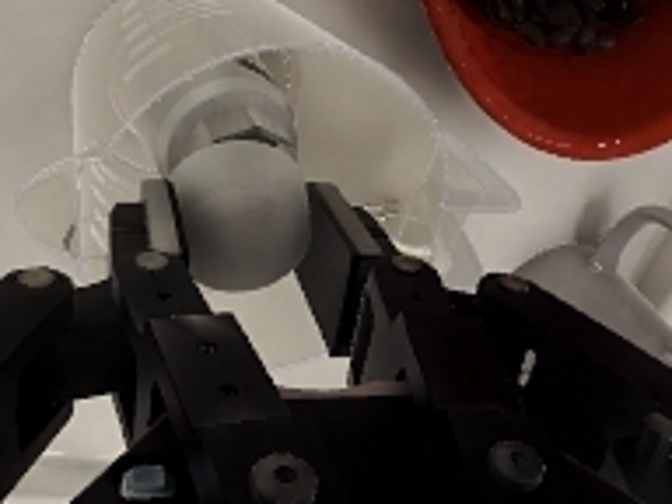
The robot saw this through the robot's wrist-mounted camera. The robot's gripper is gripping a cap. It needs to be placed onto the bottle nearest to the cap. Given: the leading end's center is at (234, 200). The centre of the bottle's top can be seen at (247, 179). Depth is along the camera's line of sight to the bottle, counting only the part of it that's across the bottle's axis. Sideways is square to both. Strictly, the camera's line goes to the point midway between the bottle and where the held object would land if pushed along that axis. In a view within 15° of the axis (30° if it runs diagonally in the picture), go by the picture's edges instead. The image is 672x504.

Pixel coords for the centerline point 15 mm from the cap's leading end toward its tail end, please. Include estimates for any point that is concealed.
(243, 248)
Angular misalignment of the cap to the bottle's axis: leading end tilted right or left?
Right
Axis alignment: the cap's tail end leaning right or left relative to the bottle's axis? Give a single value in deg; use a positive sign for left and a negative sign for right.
11
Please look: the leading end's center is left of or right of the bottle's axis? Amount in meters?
Left, 0.005 m
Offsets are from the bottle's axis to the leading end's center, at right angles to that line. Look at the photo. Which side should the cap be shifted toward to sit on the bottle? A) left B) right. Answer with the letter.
B
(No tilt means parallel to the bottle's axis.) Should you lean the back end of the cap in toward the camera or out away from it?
toward
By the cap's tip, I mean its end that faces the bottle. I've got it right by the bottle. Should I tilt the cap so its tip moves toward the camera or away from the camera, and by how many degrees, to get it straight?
Tip away from the camera, 5°
